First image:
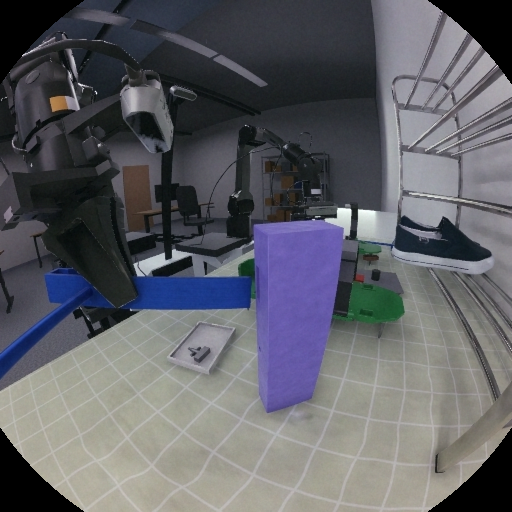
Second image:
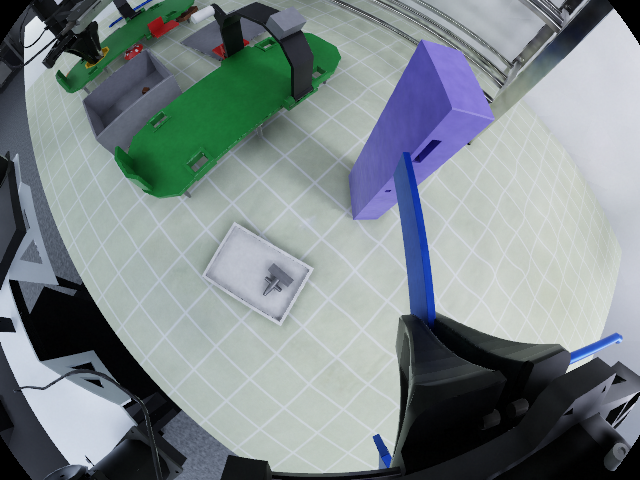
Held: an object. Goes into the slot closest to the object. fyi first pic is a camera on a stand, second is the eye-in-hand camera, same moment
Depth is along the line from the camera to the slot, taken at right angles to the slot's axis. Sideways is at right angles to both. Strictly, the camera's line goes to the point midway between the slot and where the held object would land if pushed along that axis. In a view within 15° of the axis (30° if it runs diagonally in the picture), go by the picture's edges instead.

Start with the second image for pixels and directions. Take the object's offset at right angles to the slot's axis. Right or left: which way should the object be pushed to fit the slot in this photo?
It should be pushed to the right.
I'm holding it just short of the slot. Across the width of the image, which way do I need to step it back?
To the right.
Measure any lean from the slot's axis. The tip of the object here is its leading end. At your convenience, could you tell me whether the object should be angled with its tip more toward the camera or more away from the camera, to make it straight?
Toward
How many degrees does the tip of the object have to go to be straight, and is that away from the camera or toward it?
7°, toward the camera
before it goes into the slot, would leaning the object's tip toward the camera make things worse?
no
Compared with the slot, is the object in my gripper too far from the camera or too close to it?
It's too far from the camera.
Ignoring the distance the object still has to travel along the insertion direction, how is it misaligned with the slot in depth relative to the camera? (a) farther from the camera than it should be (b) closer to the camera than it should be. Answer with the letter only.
a
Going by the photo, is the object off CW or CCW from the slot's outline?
It's off 8° CCW.
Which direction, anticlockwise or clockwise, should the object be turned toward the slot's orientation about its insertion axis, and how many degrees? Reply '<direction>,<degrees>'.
clockwise,8
